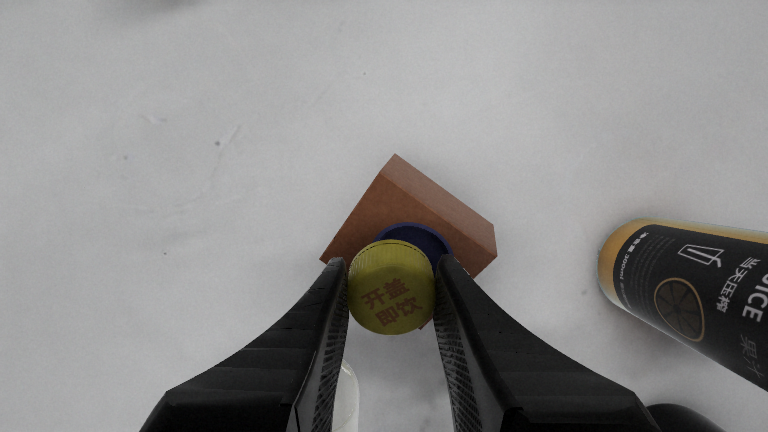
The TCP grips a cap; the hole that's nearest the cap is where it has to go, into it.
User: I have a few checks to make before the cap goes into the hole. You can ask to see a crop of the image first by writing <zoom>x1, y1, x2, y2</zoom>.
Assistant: <zoom>310, 170, 480, 340</zoom>
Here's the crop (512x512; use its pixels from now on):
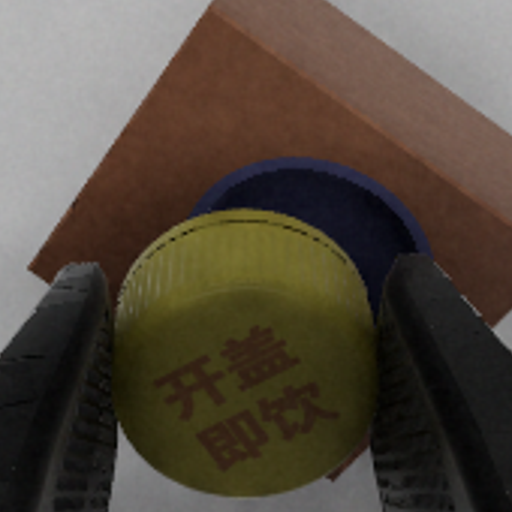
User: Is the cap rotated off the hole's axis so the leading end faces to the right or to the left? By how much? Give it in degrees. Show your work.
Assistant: Leading end at (243, 319)
10 mm back along its center line: (244, 369)
If it were straight, that would be at (225, 368)
The difference has a component of 18.8 px to the right
At about 8.83 px/mm, that's 18.8 / 8.83 = 2.1 mm
Its rear end leans asin(2.1 / 10) = 12° that way, so its leading end points to the left
So: 12 degrees left
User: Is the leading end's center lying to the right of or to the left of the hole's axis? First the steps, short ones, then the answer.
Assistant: Leading end at (243, 319), hole at (304, 274)
Gap along the axis ≈ 15.5 mm
Pushed straight in, it lands at (267, 256)
Its miss has a component of 41.1 px to the left
Scale that way ≈ 7.43 px/mm
Offset = 41.1 / 7.43 = 5.5 mm
So: left
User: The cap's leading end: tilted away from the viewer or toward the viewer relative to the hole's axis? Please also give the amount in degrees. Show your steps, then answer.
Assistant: Leading end at (243, 319)
10 mm back along its center line: (244, 369)
If it were straight, that would be at (225, 368)
The difference has a component of 4.3 px toward the viewer
At about 7.07 px/mm, that's 4.3 / 7.07 = 0.6 mm
Its rear end leans asin(0.6 / 10) = 3° that way, so its leading end points away from the viewer
So: 3 degrees away
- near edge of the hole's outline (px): (338, 176)
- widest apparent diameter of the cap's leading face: 252 px
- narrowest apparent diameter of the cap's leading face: 212 px
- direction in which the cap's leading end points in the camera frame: [0.00, -0.40, 0.92]
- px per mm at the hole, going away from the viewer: 6.3
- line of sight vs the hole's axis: 32 degrees
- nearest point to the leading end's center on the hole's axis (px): (284, 339)
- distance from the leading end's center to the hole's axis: 5.6 mm
